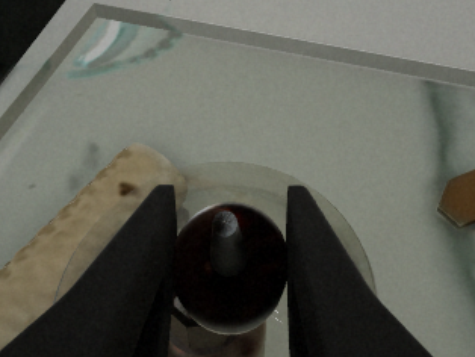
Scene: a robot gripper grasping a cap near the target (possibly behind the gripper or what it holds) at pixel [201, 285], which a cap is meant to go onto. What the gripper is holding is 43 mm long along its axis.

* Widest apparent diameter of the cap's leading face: 116 px
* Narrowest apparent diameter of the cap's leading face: 106 px
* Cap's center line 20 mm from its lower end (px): (228, 255)

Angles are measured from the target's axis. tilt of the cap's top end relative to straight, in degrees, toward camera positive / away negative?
+16.7°

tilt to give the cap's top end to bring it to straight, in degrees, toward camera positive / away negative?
-16.7°
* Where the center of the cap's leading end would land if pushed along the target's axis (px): (231, 281)
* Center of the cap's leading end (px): (231, 274)

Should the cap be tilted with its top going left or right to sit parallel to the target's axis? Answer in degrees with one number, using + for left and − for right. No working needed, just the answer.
-1.8

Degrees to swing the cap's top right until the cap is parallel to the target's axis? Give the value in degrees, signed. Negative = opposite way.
1.8

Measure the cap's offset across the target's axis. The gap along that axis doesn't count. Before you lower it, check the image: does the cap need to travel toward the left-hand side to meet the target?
Yes

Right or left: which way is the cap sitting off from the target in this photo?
right
